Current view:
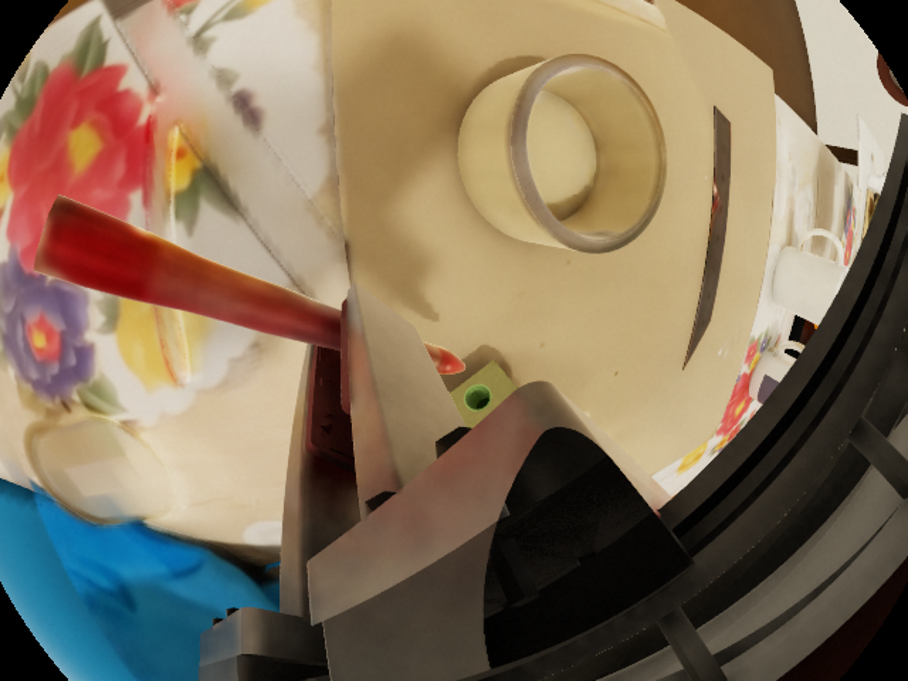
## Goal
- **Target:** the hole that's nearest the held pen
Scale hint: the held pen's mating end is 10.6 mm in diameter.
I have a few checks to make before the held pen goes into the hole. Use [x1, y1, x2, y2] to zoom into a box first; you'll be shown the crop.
[400, 300, 550, 450]
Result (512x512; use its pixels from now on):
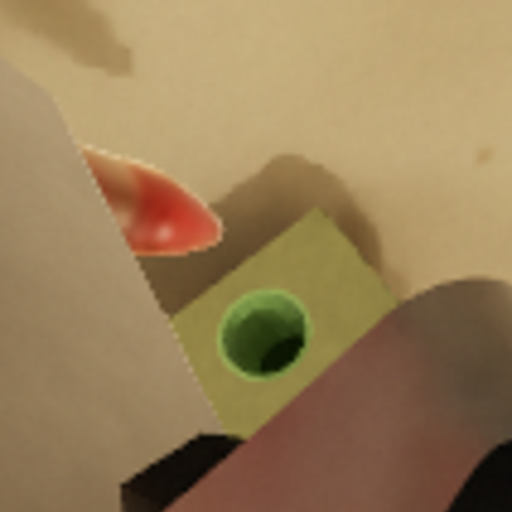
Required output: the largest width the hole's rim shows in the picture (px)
88
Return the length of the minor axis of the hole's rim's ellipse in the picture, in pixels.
78
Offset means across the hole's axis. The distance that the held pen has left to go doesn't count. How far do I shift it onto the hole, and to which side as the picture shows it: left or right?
1.5 mm to the left
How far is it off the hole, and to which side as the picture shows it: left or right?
1.5 mm to the right
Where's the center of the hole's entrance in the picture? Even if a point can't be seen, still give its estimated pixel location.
(264, 334)
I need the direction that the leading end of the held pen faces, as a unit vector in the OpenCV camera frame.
[0.43, 0.19, 0.89]
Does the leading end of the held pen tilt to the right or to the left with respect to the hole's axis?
right
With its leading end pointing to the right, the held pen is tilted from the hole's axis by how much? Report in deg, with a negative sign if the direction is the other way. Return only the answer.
7
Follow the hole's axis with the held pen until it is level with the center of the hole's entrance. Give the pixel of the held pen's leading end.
(272, 314)
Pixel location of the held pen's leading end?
(207, 230)
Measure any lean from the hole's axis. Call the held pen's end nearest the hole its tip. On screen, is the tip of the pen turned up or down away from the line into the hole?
up
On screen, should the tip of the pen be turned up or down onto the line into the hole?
down
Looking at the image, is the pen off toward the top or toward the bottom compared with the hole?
It's off toward the top of the image.
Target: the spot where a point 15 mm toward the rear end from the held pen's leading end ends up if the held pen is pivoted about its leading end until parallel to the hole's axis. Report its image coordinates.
(168, 180)
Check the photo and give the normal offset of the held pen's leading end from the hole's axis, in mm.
3.5
